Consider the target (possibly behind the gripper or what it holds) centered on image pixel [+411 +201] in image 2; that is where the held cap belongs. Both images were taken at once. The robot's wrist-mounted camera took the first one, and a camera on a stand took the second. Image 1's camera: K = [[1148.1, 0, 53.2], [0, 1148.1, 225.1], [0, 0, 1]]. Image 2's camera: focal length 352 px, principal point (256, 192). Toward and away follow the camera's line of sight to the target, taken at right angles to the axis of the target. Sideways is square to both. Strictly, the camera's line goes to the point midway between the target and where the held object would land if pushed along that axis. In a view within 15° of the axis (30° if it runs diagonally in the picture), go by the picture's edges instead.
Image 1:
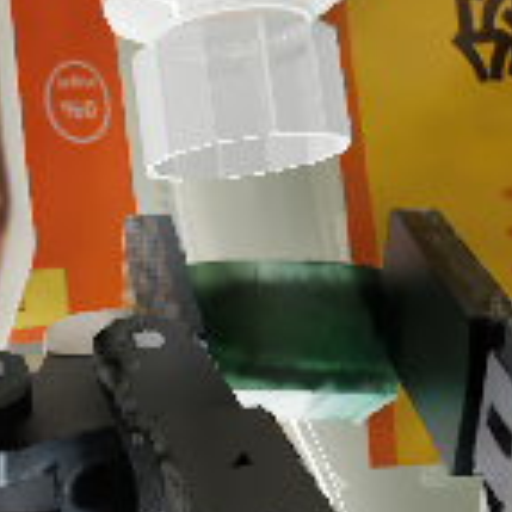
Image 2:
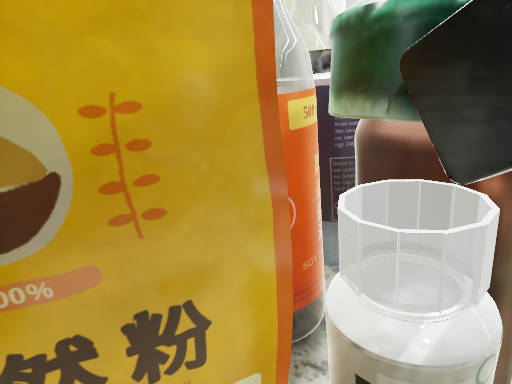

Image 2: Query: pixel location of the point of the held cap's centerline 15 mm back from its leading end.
(432, 40)
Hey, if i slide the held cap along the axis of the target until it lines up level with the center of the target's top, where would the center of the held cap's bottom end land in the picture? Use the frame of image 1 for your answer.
(247, 156)
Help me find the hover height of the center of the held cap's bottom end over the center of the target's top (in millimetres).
19.2
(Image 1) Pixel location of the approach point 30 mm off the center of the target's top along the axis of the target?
(271, 341)
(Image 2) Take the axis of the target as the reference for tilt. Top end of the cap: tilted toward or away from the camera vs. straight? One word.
away
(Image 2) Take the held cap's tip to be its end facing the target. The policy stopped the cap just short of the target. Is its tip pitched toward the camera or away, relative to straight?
Its tip is pitched toward the camera.
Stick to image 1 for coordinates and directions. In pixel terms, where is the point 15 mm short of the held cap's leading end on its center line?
(265, 368)
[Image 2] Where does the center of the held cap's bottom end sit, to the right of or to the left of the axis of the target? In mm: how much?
1.4 mm right
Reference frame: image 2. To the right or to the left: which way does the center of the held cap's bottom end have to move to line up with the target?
left
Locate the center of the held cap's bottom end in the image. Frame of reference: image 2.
(423, 117)
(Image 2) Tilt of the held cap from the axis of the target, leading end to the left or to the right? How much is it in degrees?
3.5° left
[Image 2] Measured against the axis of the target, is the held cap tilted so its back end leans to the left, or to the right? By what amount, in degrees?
3.5° right
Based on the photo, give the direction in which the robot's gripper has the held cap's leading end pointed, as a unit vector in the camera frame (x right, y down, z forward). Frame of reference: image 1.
[0.01, -0.99, 0.15]
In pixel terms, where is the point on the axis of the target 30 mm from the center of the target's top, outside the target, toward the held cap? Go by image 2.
(418, 64)
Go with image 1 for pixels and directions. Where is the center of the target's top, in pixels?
(246, 158)
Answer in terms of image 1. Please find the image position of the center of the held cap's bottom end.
(263, 273)
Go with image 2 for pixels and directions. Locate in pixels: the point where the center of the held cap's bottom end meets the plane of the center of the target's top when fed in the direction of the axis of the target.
(418, 203)
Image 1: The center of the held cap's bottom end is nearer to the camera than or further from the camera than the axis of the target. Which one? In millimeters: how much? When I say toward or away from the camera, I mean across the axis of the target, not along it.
1.6 mm nearer
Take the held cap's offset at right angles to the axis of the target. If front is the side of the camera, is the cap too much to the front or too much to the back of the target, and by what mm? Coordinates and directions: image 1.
Too much to the front, 1.6 mm.
